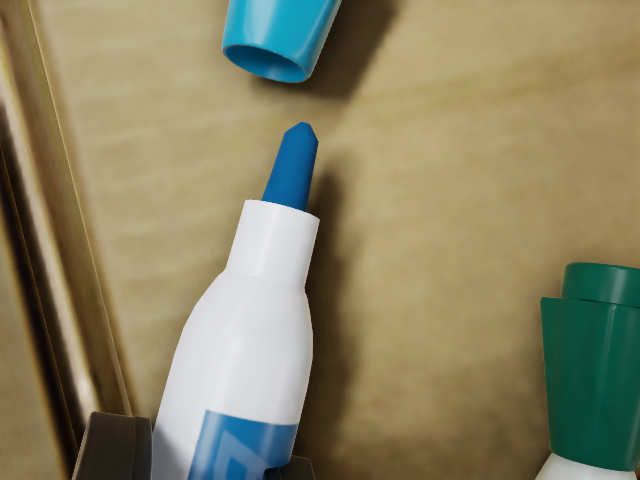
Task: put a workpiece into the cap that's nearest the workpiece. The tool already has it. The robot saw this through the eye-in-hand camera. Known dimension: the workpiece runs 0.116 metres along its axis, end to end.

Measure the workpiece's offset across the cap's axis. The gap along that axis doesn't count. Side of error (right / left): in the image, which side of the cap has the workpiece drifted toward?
Right
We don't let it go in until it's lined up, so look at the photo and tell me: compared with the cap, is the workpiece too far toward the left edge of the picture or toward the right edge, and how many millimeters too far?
Toward the right edge, 7 mm
